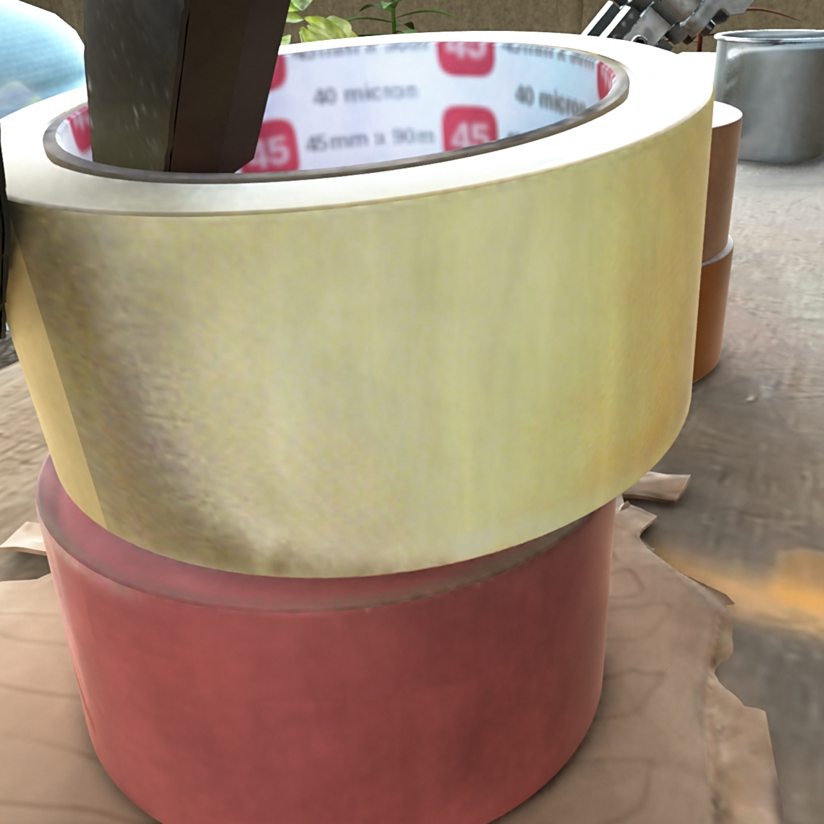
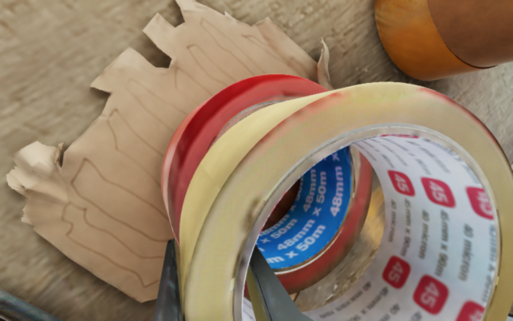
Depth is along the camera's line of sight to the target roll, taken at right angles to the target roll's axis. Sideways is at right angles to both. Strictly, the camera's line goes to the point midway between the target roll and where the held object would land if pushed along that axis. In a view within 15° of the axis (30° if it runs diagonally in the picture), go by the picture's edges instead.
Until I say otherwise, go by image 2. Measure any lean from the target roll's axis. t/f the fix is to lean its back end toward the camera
false
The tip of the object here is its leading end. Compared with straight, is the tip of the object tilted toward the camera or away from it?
The tip is tilted 3° away from the camera.
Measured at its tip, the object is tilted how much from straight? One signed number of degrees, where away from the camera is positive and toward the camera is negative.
+3°
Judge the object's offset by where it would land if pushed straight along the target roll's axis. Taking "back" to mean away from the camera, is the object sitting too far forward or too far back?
too far back
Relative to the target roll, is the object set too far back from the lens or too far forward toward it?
Too far back from the lens, 7.7 mm.
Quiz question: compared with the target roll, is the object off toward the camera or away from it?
Away from it
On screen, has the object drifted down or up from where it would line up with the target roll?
Down
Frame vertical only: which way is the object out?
Toward the bottom
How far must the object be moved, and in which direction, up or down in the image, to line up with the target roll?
10.5 mm up
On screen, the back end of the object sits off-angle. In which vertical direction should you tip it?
Up
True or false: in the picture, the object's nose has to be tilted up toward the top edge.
False
